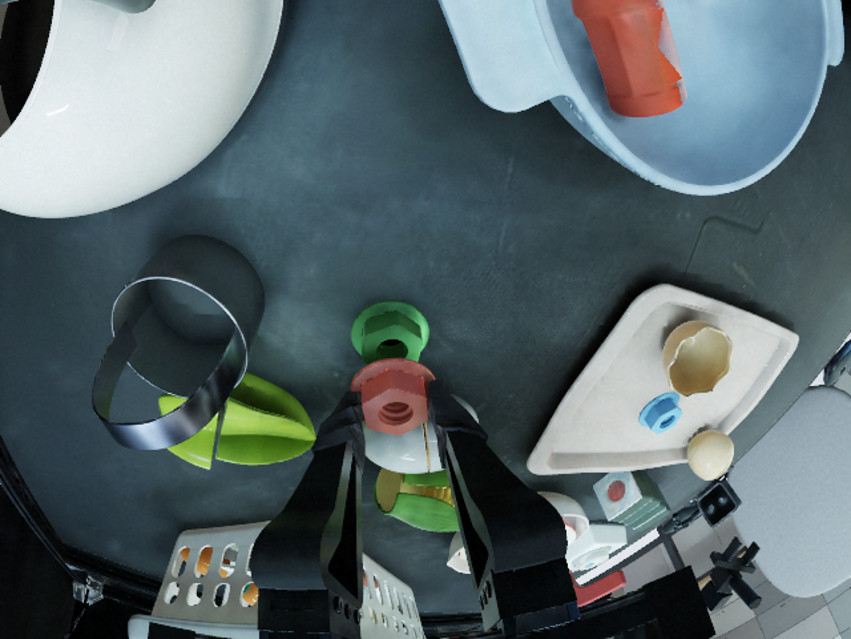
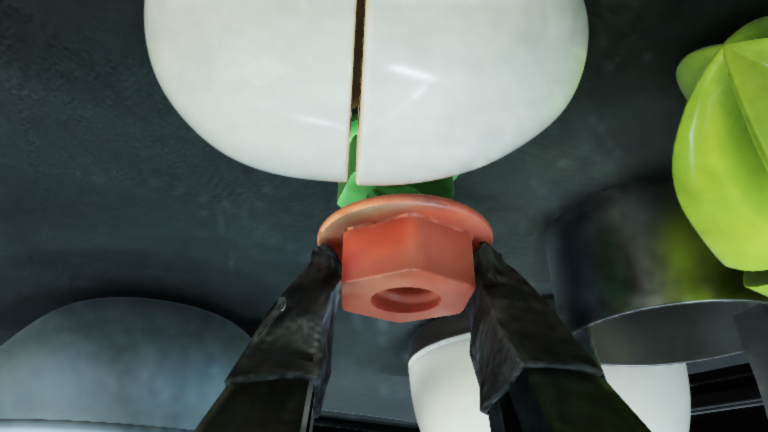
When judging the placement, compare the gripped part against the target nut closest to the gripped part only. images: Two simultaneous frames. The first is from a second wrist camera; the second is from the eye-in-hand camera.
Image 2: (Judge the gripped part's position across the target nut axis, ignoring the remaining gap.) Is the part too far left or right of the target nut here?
right
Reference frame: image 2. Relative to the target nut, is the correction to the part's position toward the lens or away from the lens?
Away from the lens
